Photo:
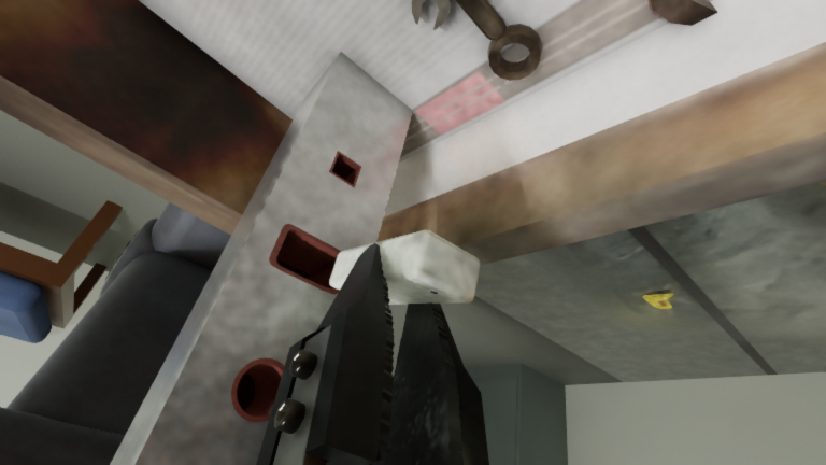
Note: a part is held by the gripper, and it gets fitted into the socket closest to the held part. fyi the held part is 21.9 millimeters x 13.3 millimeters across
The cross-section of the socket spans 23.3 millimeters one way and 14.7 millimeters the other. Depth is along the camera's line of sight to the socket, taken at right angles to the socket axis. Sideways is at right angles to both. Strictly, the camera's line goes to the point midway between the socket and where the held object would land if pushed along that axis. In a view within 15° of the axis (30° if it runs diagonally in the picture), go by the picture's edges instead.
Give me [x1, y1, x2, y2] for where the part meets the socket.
[200, 120, 470, 390]
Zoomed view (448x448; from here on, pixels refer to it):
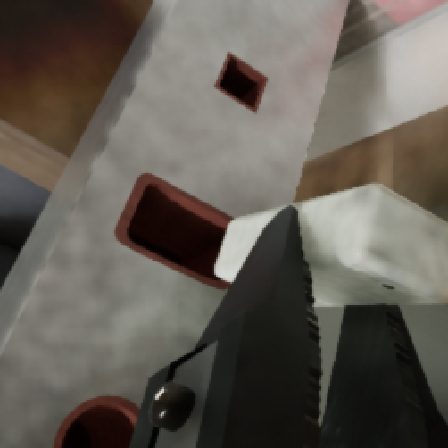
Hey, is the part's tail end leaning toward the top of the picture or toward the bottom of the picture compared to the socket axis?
down
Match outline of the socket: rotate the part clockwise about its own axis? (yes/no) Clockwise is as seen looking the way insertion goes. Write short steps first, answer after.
Across its leading end, its midline runs from [253, 292] to [270, 236]
Matched to the socket, that would run from [251, 292] to [272, 237]
So it's rolled about 4° counterclockwise
Answer: yes
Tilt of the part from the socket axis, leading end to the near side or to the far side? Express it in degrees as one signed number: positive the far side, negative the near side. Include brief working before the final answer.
Leading end at [262, 264]
30 mm back along its center line: [348, 253]
If it were straight, that would be at [351, 223]
The difference has a component of 14.4 px to the near side
At about 4.11 px/mm, that's 14.4 / 4.11 = 3.5 mm
Its tail end leans asin(3.5 / 30) = 7° that way, so its leading end points to the far side
Answer: 7
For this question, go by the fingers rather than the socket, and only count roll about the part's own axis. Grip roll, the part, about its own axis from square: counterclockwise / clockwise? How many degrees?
10 deg counterclockwise
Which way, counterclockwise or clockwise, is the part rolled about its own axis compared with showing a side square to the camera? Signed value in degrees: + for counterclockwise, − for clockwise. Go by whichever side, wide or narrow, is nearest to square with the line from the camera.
-27
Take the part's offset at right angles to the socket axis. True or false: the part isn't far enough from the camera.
False
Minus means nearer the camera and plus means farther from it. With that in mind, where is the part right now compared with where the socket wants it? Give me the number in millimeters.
+6.9 mm
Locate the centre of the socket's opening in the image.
[185, 232]
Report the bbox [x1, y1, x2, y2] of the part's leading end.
[208, 216, 310, 309]
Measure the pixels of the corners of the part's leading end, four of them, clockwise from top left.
[228, 216], [310, 254], [294, 309], [208, 275]
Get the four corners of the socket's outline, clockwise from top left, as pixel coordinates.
[149, 179], [240, 227], [221, 284], [123, 238]
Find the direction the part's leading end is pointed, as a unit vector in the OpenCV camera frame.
[-0.62, 0.16, 0.77]
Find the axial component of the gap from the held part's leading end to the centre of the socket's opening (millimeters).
9.7
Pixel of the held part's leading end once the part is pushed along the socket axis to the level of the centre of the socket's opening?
[239, 274]
